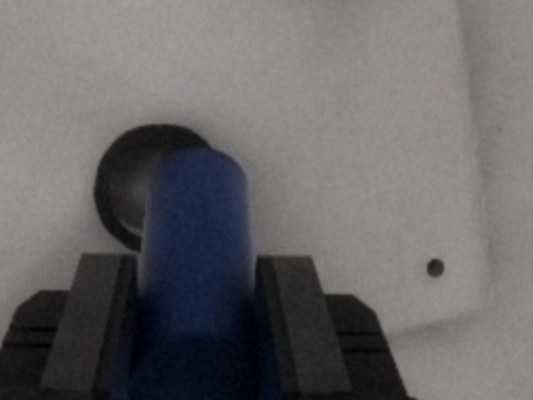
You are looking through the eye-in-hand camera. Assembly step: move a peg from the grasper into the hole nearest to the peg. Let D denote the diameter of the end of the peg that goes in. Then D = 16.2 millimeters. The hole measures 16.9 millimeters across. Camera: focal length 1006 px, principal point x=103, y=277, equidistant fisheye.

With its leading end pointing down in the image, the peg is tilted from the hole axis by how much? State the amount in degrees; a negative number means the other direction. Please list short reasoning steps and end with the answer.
Leading end at x=198, y=190
30 mm back along its center line: x=196, y=294
If it were straight, that would be at x=237, y=231
The difference has a component of 65.1 px down in the image
At about 7.31 px/mm, that's 65.1 / 7.31 = 8.9 mm
Its rear end leans asin(8.9 / 30) = 17° that way, so its leading end points up in the image
So: -17

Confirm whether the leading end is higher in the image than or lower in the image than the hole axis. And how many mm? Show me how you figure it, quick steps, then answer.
Leading end at x=198, y=190, hole at x=161, y=190
Gap along the axis ≈ 4.1 mm
Pushed straight in, it lands at x=193, y=186
Its miss has a component of 4.1 px up in the image
Scale that way ≈ 6.02 px/mm
Offset = 4.1 / 6.02 = 0.7 mm
So: higher, 0.7 mm

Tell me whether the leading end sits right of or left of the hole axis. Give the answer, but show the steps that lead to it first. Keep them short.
Leading end at x=198, y=190, hole at x=161, y=190
Gap along the axis ≈ 4.1 mm
Pushed straight in, it lands at x=193, y=186
Its miss has a component of 32.2 px right
Scale that way ≈ 6.05 px/mm
Offset = 32.2 / 6.05 = 5.3 mm
So: right

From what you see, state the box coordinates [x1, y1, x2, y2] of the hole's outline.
[109, 139, 212, 241]

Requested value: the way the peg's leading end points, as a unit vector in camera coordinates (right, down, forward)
[0.09, -0.54, 0.84]

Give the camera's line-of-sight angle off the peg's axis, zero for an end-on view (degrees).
27°
